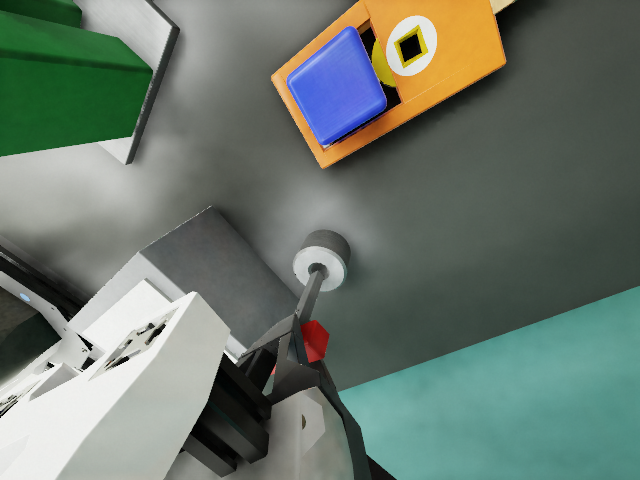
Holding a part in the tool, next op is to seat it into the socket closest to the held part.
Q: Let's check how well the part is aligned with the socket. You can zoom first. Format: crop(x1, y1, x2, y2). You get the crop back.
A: crop(270, 240, 370, 340)
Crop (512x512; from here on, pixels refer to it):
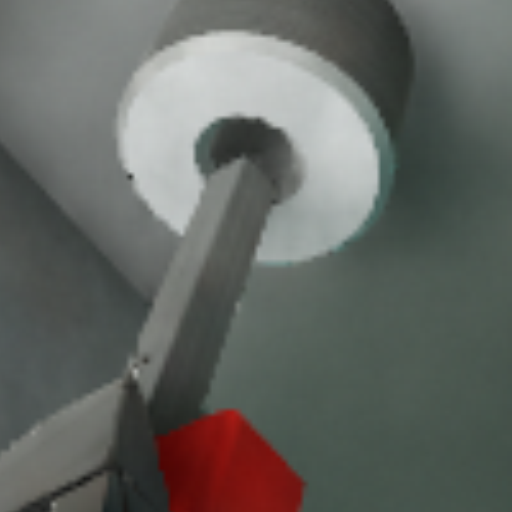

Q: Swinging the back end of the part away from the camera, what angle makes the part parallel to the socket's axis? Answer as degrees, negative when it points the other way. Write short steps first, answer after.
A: If it were straight, the part would be seen about 40° from end-on
It's seen about 40° from end-on
Its back end leans 40 - 40 = 0°
=> 0

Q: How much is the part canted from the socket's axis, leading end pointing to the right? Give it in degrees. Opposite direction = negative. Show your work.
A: Leading end at (243, 182)
30 mm back along its center line: (189, 321)
If it were straight, that would be at (191, 324)
The difference has a component of 2.8 px to the left
At about 7.7 px/mm, that's 2.8 / 7.7 = 0.4 mm
Its back end leans asin(0.4 / 30) = 1° that way, so its leading end points to the right
=> 1

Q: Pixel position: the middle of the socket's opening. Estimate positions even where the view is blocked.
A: (249, 162)

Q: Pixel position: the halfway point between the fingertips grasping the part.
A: (128, 479)

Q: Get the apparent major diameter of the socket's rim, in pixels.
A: 106 px

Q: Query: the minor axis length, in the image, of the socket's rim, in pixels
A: 82 px

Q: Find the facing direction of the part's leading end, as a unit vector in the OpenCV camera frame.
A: [0.23, -0.48, 0.85]

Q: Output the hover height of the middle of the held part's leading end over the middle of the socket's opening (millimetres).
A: 5.0 mm

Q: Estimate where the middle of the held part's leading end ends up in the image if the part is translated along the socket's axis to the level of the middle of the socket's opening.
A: (250, 162)
